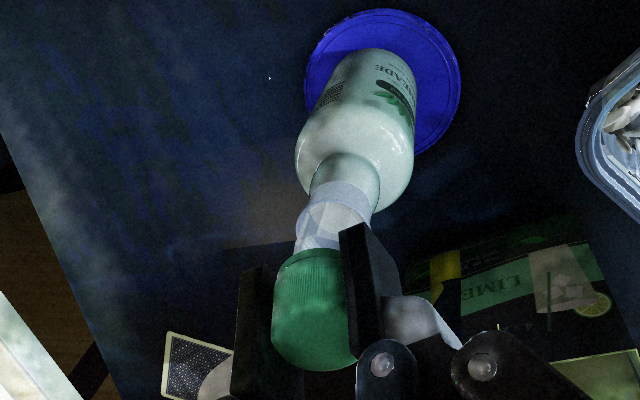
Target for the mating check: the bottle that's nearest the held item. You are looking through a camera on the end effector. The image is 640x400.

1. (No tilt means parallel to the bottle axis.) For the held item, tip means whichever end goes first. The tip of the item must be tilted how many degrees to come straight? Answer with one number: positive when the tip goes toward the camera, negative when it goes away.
-2.4°
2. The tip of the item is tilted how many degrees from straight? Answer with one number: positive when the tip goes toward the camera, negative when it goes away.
+2.4°
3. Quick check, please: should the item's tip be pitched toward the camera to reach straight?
No
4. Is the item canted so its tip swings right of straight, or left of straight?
Left
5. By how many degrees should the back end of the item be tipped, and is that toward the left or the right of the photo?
10.3°, toward the left.
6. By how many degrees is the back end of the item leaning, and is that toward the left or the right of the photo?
10.3°, toward the right.
